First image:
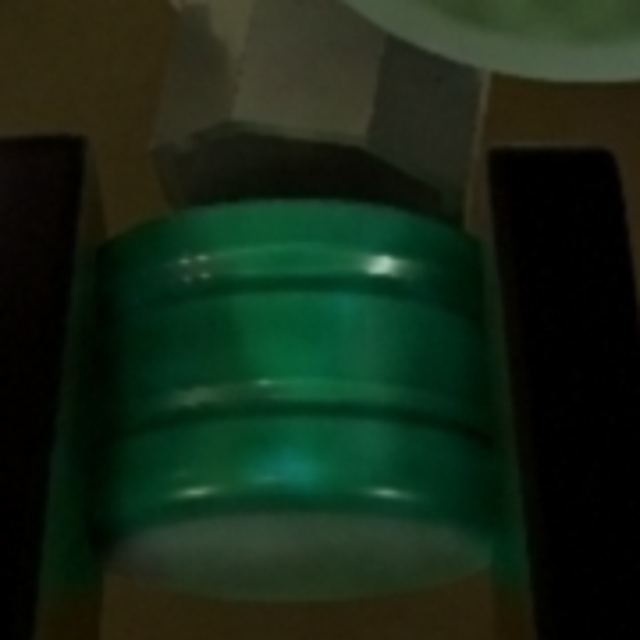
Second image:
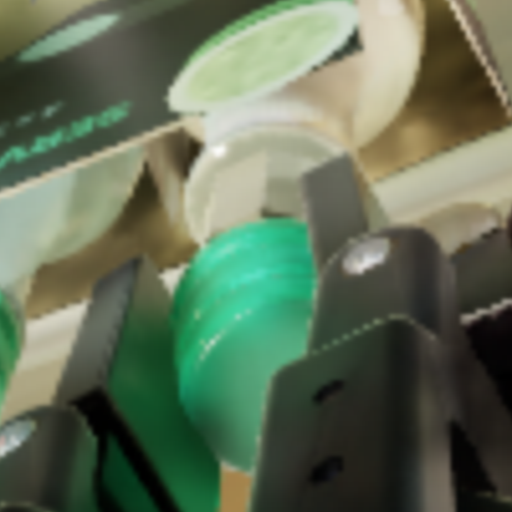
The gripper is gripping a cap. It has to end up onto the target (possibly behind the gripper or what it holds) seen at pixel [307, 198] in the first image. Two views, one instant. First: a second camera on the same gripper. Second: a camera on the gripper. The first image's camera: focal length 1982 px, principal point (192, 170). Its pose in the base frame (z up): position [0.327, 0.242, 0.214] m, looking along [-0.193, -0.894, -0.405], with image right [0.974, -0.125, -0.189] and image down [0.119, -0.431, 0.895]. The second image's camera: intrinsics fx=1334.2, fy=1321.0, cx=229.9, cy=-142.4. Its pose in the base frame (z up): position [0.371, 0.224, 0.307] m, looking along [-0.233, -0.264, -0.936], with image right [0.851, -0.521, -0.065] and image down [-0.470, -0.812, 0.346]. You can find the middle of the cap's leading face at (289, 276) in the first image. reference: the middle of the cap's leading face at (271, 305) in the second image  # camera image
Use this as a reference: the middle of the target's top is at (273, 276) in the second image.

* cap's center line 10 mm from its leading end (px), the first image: (289, 437)
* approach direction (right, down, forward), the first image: [0.19, -0.89, 0.40]
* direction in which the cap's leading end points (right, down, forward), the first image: [0.02, -0.91, 0.41]
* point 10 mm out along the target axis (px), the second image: (270, 328)
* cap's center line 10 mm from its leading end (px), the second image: (282, 356)
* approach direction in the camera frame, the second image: [0.07, -0.35, 0.94]
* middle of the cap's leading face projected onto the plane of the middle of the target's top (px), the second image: (273, 279)
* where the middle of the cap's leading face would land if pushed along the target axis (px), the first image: (303, 200)

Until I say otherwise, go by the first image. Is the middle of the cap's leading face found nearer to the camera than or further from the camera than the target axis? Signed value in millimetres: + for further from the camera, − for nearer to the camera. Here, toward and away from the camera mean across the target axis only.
0.4

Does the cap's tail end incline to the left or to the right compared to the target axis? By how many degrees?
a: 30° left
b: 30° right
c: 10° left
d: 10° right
d

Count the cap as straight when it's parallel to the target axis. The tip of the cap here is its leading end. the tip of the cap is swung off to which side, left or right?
left
